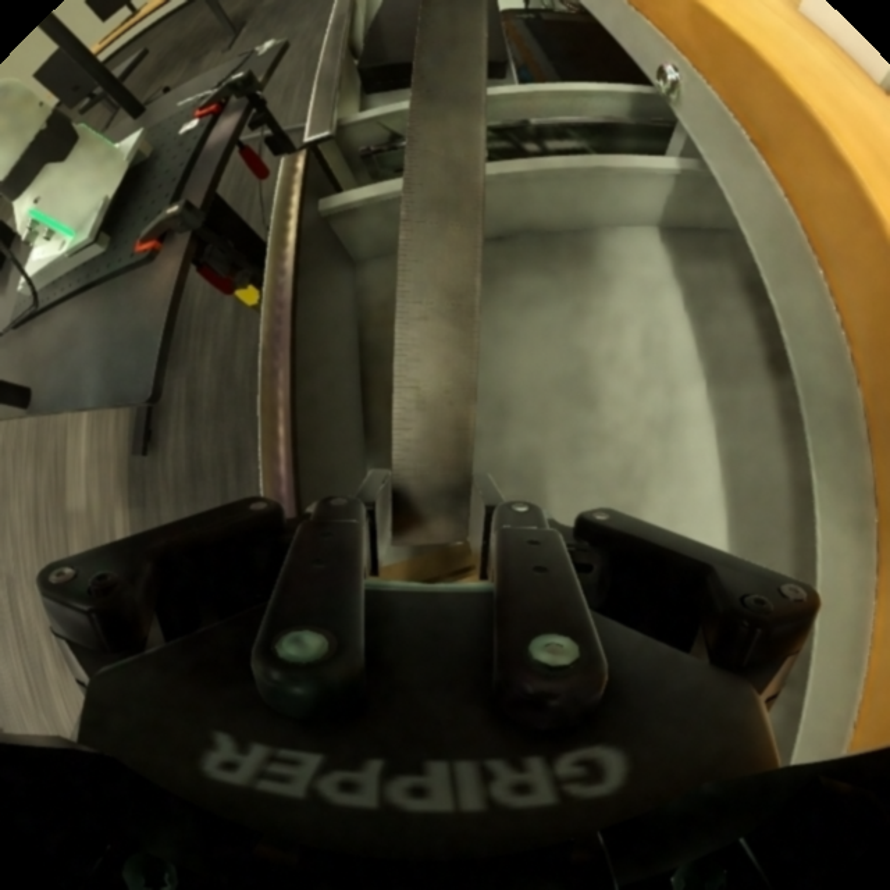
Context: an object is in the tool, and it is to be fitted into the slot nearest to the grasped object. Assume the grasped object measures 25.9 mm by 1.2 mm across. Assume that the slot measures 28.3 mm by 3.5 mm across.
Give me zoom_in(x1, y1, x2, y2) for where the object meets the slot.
zoom_in(150, 300, 540, 690)
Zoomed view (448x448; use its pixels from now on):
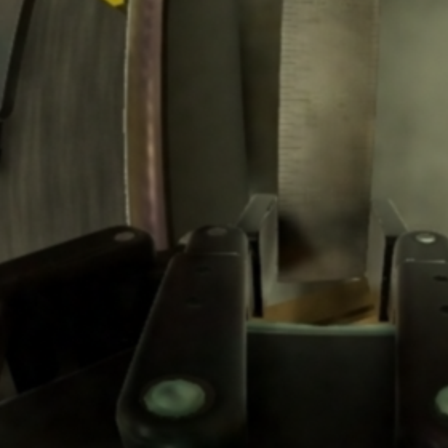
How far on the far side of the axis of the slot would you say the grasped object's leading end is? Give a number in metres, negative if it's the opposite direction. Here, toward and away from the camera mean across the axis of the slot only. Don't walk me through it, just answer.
0.008
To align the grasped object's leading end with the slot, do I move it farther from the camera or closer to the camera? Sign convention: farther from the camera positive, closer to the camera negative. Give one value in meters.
-0.008
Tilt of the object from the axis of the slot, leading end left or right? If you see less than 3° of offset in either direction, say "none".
left
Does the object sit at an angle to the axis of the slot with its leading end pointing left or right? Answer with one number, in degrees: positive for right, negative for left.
-15.3
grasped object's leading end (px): [322, 280]
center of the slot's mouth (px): [352, 313]
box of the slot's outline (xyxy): [303, 295, 400, 331]
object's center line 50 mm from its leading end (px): [328, 106]
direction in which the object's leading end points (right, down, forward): [-0.04, 0.97, 0.22]
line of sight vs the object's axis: 63.2°
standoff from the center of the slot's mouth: 0.009 m
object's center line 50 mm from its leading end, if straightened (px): [277, 111]
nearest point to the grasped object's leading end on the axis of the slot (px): [345, 286]
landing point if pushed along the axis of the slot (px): [329, 305]
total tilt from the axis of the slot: 15.4°
